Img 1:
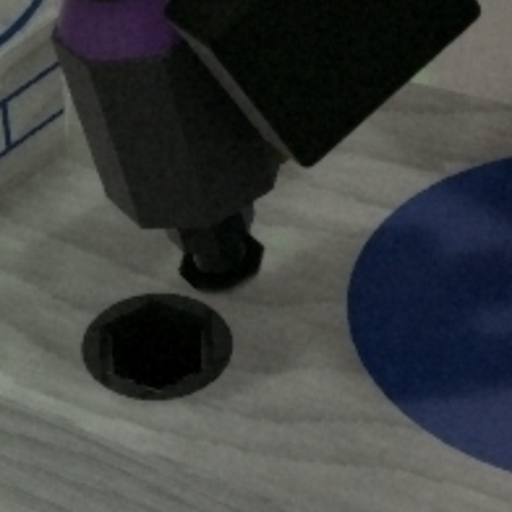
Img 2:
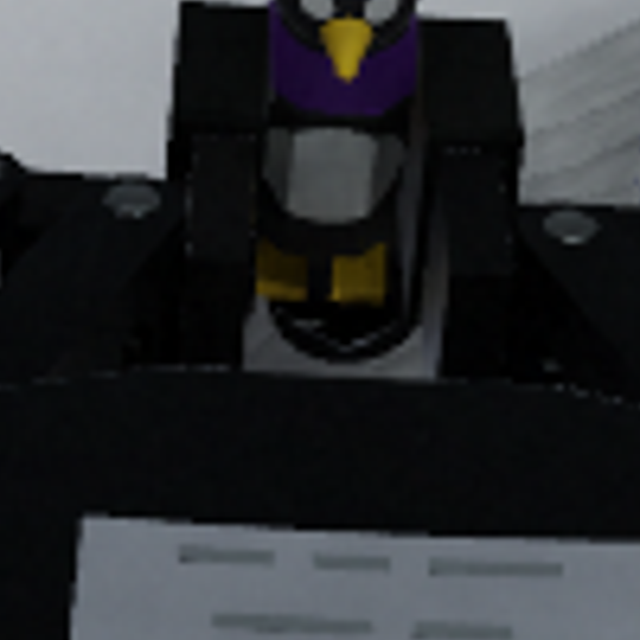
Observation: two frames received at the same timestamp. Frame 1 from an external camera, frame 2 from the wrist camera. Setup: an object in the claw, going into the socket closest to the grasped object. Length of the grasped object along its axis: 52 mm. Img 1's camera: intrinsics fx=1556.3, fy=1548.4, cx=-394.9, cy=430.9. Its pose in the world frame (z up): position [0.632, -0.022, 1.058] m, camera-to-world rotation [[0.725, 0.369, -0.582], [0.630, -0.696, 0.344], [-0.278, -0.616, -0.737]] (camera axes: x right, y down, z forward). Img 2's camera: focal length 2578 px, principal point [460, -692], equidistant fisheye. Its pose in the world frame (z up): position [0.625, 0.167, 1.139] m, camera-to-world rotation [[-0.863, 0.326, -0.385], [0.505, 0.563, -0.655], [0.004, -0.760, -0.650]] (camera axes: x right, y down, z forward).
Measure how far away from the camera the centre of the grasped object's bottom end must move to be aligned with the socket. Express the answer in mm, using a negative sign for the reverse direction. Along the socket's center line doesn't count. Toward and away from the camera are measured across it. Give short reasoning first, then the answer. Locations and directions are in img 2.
Img 2: leading end at [307, 303], socket at [346, 293]
Img 1: leading end at [226, 276], socket at [155, 345]
Let g be the gap along the axis, d the offset away from img 2's camera, and s the offset to the right in img 2
s ≈ -3.4 mm
In img 2 it looks -0.7 mm out along the axis: 0.46 g + 0.89 d + 0.01 s = -0.7
In img 1 it looks 6.1 mm out along the axis: 0.66 g - 0.44 d + 0.61 s = 6.1
Solving: g = 8.8 mm, d = -5.3 mm
Final answer: 5.3
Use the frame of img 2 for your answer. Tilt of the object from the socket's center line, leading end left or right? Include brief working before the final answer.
Leading end at [307, 303]
30 mm back along its center line: [336, 68]
If it were straight, that would be at [290, 119]
The difference has a component of 50.5 px right
At about 13.46 px/mm, that's 50.5 / 13.46 = 3.8 mm
Its tail end leans asin(3.8 / 30) = 7° that way, so its leading end points left
Final answer: left
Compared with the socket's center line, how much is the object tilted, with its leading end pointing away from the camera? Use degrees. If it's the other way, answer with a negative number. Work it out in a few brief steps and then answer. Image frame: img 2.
Leading end at [307, 303]
30 mm back along its center line: [336, 68]
If it were straight, that would be at [290, 119]
The difference has a component of 51.5 px farther from the camera
At about 11.24 px/mm, that's 51.5 / 11.24 = 4.6 mm
Its tail end leans asin(4.6 / 30) = 9° that way, so its leading end points closer to the camera
Final answer: -9
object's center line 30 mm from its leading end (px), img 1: [152, 25]
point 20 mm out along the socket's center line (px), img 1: [151, 198]
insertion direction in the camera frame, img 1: [0.28, 0.62, 0.74]
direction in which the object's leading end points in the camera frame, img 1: [0.46, 0.61, 0.65]
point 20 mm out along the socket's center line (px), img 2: [338, 180]
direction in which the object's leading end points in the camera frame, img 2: [-0.11, 0.85, 0.51]
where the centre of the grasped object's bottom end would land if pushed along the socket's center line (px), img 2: [312, 349]
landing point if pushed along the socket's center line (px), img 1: [224, 339]
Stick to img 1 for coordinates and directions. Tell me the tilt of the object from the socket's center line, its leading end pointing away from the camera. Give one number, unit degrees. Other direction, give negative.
0
